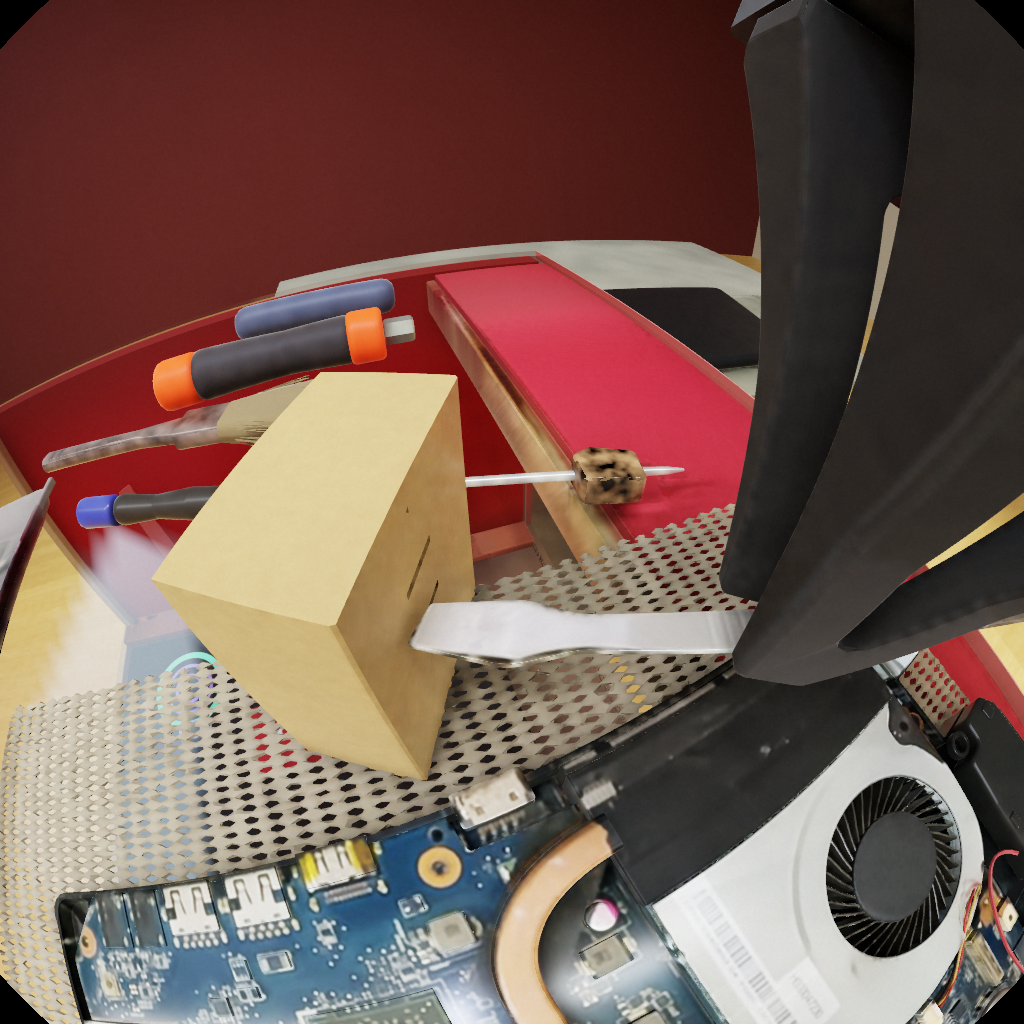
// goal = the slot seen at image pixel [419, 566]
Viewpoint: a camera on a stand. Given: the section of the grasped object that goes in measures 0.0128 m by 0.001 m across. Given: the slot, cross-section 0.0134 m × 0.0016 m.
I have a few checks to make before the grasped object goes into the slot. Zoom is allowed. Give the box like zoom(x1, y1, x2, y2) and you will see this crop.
zoom(300, 460, 690, 850)
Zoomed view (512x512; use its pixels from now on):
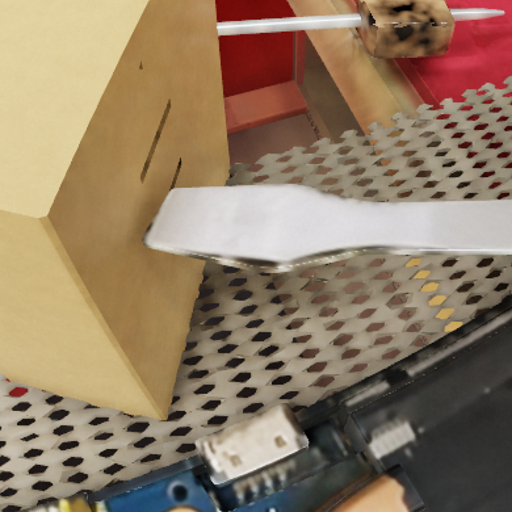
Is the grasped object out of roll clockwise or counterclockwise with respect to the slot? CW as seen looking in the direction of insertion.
Clockwise
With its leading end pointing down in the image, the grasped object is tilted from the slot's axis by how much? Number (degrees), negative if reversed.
6
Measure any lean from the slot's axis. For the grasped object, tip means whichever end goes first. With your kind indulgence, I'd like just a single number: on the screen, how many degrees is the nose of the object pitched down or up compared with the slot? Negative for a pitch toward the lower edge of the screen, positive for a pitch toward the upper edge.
-6°
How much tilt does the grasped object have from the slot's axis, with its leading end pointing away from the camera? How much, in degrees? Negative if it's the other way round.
5
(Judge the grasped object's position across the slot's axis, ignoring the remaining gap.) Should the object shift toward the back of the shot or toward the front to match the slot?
Toward the back
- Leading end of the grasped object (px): x=151, y=216
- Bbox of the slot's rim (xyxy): [139, 97, 171, 185]
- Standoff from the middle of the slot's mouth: 1.3 mm
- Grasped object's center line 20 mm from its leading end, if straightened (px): x=313, y=240
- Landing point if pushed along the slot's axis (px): x=141, y=215
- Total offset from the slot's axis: 9.9 mm
